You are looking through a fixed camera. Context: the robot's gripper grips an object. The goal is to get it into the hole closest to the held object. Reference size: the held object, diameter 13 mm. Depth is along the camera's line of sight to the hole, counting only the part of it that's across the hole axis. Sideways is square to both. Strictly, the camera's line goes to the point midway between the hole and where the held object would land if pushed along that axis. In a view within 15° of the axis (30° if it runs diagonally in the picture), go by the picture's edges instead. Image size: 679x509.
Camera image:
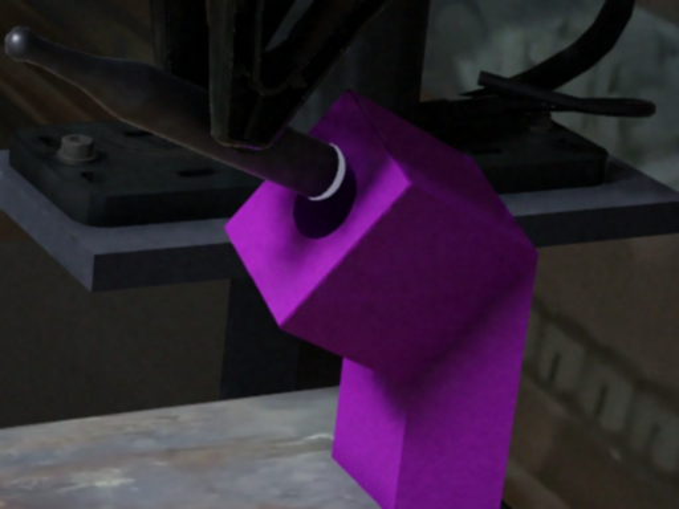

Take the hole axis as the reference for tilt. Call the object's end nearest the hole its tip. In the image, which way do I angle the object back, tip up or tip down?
Tip down
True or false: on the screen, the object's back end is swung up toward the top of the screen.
False
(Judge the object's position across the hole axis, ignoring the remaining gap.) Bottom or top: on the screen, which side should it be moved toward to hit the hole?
bottom
